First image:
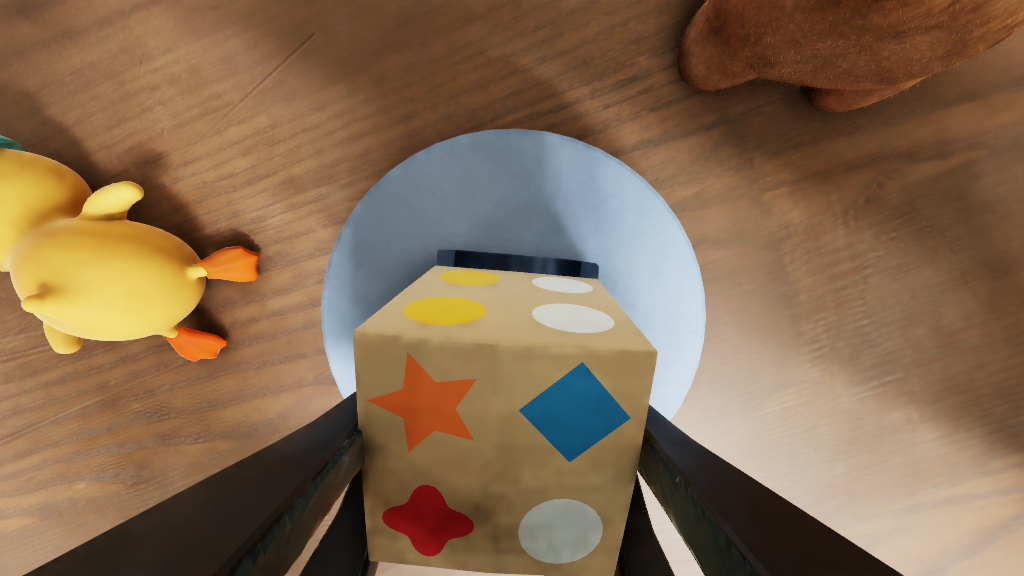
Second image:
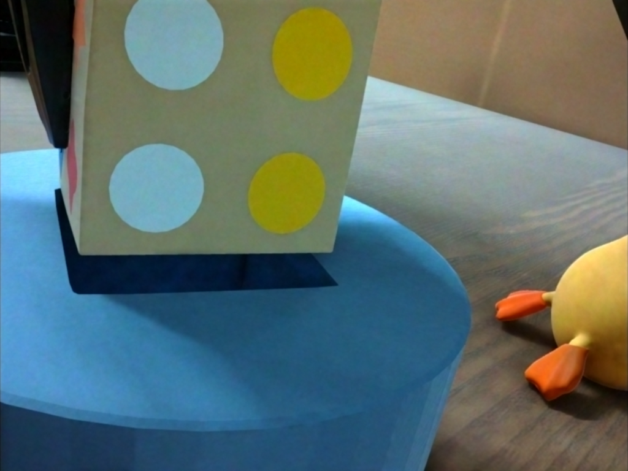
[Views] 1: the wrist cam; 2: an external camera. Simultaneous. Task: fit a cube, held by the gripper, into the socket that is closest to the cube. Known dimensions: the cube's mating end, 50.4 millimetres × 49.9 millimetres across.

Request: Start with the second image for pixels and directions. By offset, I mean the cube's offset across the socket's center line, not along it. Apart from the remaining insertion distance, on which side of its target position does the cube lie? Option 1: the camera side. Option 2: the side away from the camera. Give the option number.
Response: 2
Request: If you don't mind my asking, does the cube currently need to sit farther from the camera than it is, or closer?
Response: closer
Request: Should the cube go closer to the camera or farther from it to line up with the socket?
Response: Closer
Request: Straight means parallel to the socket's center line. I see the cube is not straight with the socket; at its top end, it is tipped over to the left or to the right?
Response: It is tipped to the left.
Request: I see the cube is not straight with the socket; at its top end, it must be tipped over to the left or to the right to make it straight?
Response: It must be tipped to the right.
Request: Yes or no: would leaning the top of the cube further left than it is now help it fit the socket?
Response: no
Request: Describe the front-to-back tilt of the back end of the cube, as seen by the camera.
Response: Leaning away from the camera
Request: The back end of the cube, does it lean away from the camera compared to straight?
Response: Yes
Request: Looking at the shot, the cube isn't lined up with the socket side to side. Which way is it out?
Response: Left
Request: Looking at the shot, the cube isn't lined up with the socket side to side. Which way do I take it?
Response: Right
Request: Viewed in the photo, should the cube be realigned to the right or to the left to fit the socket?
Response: Right
